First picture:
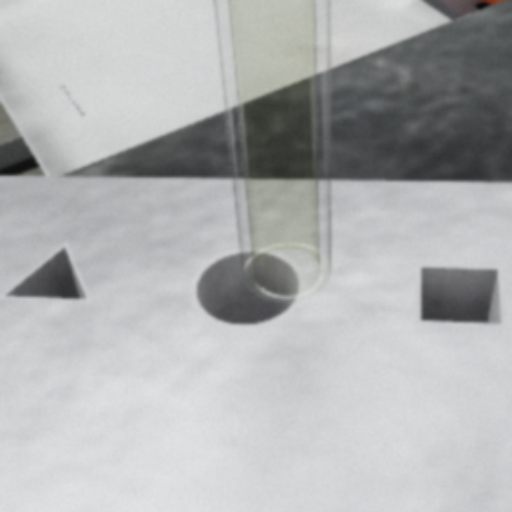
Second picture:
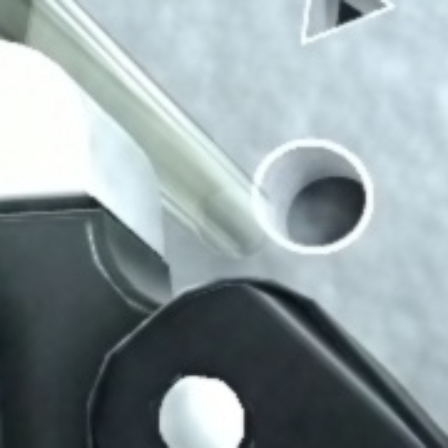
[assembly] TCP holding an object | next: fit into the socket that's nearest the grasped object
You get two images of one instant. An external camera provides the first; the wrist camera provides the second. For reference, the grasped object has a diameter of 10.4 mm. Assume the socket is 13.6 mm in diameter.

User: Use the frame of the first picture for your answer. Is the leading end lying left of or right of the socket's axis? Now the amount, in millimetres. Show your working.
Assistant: Leading end at [286, 272], socket at [247, 287]
Gap along the axis ≈ 9.7 mm
Pushed straight in, it lands at [289, 327]
Its miss has a component of 38.7 px right
Scale that way ≈ 7.74 px/mm
Offset = 38.7 / 7.74 = 5.0 mm
=> 5.0 mm right
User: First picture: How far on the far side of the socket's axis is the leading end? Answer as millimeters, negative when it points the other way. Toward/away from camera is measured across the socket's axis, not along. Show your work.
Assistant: The first picture: leading end at [286, 272], socket at [247, 287]
The second picture: leading end at [234, 218], socket at [311, 195]
Let g be the gap along the axis, d the offset away from the first picture's camera, and s the offset to the right in the first picture
s ≈ 5.0 mm
In the first picture it looks 1.3 mm out along the axis: 0.72 g + 0.7 d - 0.02 s = 1.3
In the second picture it looks 3.7 mm out along the axis: 0.28 g - 0.59 d - 0.75 s = 3.7
Solving: g = 9.7 mm, d = -8.0 mm
=> -8.0
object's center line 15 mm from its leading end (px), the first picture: [281, 168]
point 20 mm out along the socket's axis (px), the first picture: [235, 163]
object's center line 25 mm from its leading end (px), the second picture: [185, 173]
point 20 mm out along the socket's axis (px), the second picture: [279, 160]
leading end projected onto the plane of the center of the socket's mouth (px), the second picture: [251, 233]
